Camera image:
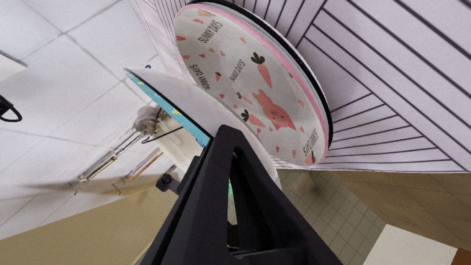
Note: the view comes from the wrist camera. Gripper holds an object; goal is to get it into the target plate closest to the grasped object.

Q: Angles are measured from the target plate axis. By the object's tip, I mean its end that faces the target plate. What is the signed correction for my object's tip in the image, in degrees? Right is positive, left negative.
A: 3.3°

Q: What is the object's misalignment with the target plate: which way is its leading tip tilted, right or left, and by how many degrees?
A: Left, 3.3 degrees

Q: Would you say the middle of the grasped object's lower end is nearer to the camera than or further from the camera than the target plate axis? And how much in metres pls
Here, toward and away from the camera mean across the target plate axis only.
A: Unclear from this view: probably between 0.0000 m and 0.0140 m further. I'd look again from closer, or from another side.

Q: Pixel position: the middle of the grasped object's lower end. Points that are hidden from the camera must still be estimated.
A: (224, 122)

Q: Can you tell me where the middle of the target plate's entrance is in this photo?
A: (239, 105)

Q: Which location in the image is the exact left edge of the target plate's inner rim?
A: (176, 41)

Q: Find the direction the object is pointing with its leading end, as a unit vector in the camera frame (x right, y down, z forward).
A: [0.63, -0.75, 0.21]

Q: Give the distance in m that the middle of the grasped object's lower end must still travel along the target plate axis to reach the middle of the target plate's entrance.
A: 0.0241 m

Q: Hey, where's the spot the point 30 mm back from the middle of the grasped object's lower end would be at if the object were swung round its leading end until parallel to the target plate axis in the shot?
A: (205, 140)

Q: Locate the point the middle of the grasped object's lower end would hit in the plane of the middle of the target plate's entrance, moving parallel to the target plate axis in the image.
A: (238, 107)
